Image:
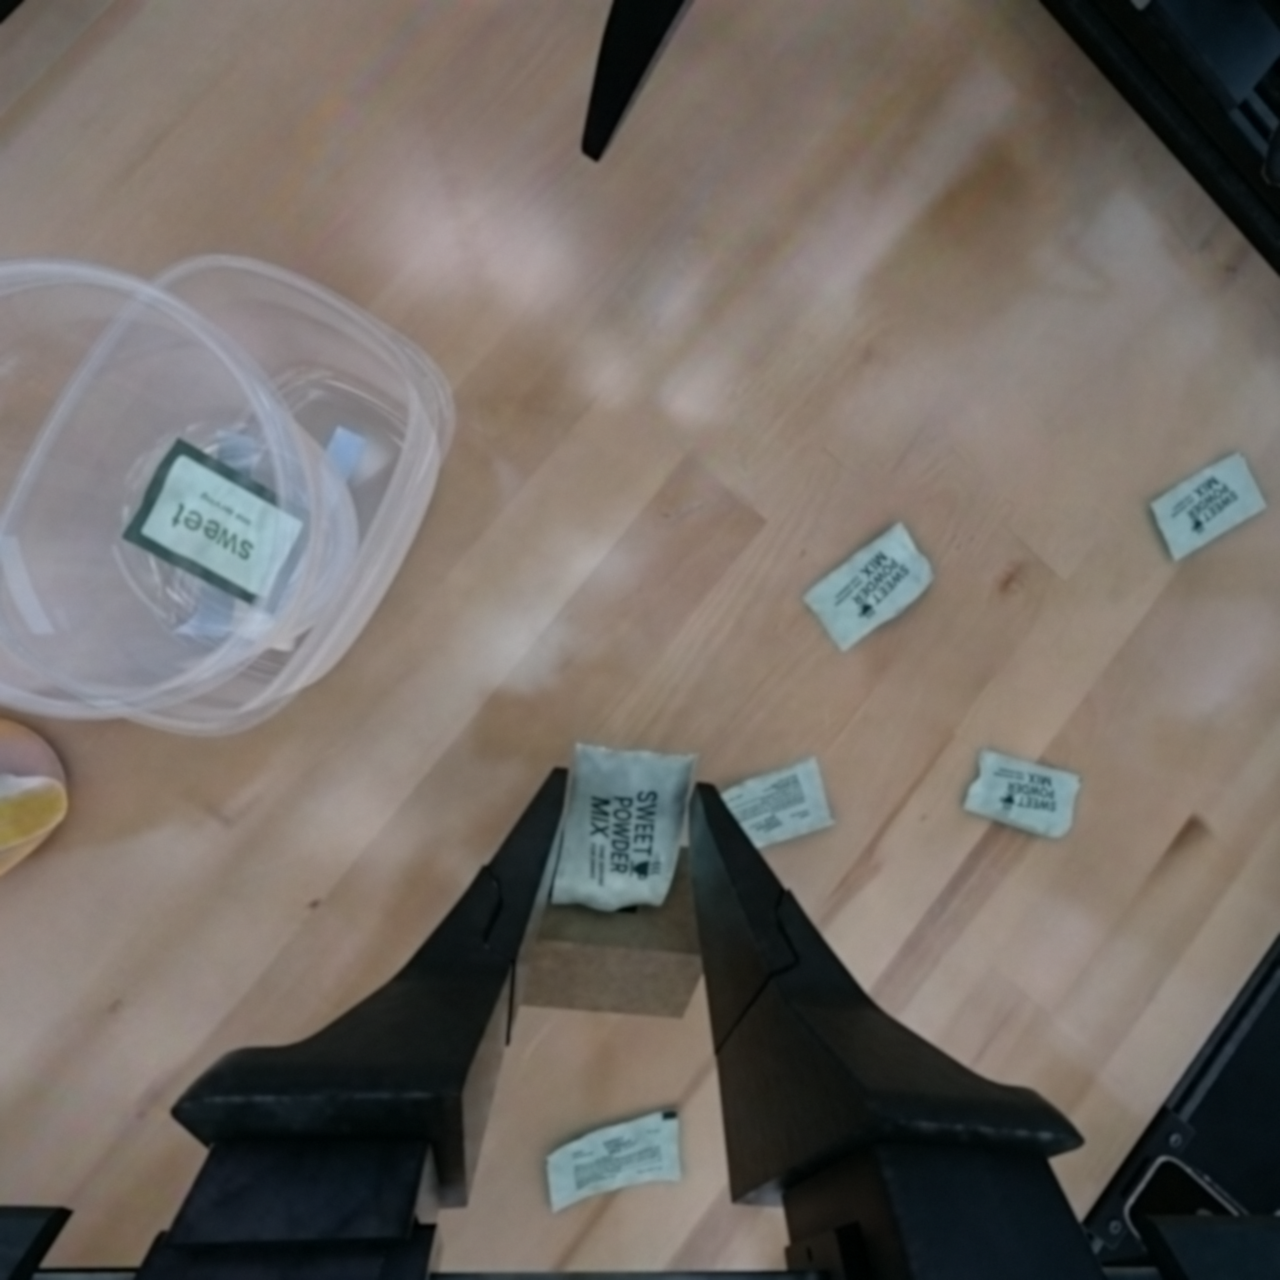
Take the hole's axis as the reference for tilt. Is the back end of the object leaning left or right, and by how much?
Left, 2°

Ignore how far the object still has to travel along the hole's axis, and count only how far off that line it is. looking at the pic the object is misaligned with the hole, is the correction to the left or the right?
to the left

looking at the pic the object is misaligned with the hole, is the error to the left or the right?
to the right

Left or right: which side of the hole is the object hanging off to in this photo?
right

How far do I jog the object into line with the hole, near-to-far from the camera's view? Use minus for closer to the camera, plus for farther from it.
+2.0 mm

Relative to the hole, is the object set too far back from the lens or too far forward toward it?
Too far forward toward the lens, 2.0 mm.

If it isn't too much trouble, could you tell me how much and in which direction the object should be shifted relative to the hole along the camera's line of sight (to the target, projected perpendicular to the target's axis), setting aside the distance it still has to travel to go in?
2.0 mm away from the camera
